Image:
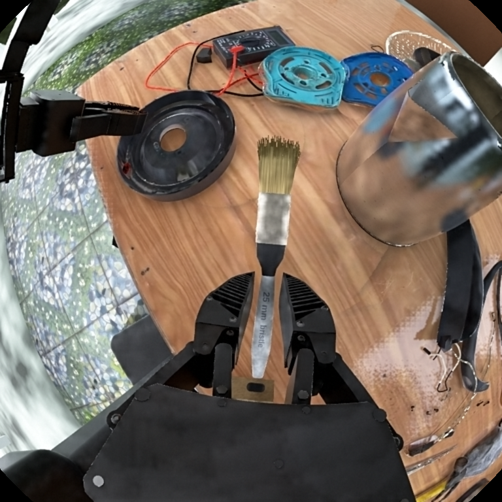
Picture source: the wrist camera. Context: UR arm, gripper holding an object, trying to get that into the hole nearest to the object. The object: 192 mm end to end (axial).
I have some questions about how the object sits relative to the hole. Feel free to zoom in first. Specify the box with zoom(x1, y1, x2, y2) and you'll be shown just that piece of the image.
zoom(220, 320, 320, 420)
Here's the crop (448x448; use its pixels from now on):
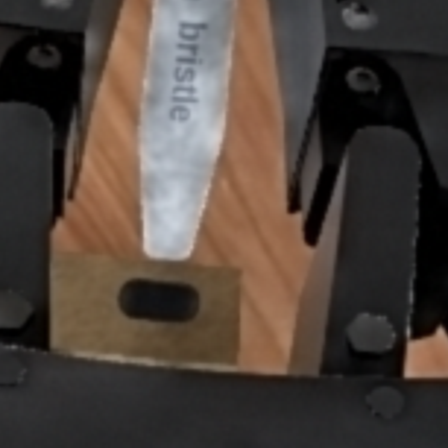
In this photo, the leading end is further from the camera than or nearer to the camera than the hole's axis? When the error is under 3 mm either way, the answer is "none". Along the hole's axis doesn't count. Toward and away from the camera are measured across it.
none
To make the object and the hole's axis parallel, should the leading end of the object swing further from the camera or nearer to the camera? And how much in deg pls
15 degrees further
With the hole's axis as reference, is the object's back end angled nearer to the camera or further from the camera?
Further
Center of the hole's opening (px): [159, 300]
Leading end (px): [167, 249]
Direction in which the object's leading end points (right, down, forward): [-0.07, 0.98, 0.19]
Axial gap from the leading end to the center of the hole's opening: 20.3 mm
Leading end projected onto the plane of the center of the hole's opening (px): [161, 299]
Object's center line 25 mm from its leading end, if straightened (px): [176, 175]
